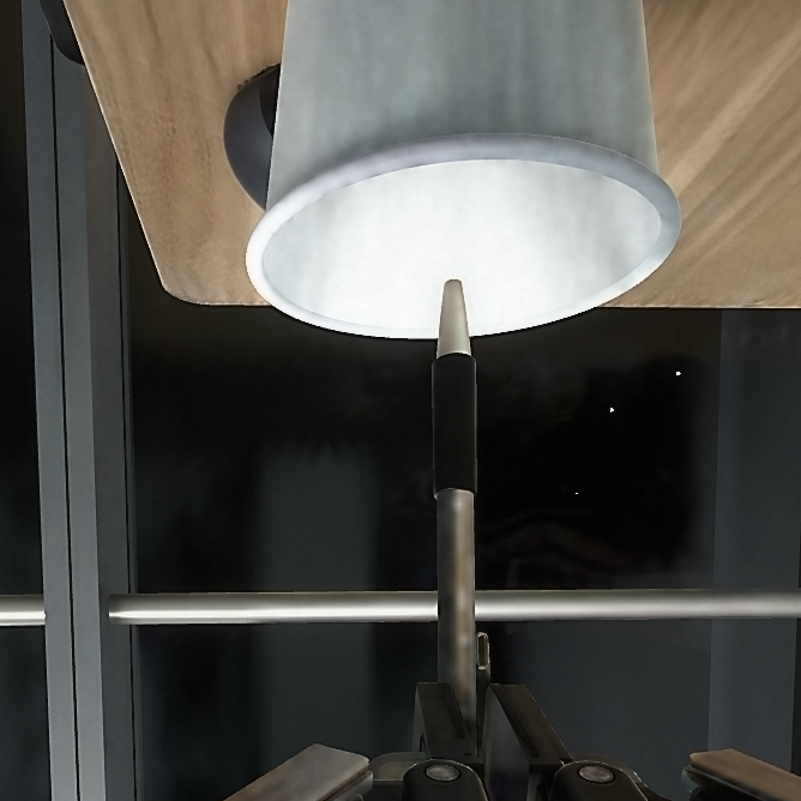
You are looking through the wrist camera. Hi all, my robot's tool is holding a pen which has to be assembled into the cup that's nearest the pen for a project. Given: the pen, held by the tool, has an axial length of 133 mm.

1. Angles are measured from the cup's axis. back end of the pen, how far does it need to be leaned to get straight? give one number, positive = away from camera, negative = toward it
+11.7°

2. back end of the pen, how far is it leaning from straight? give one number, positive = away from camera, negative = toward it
-11.7°

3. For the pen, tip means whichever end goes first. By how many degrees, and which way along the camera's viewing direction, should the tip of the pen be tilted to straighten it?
11.7° toward the camera

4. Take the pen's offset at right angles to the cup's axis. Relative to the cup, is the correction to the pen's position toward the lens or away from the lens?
Toward the lens
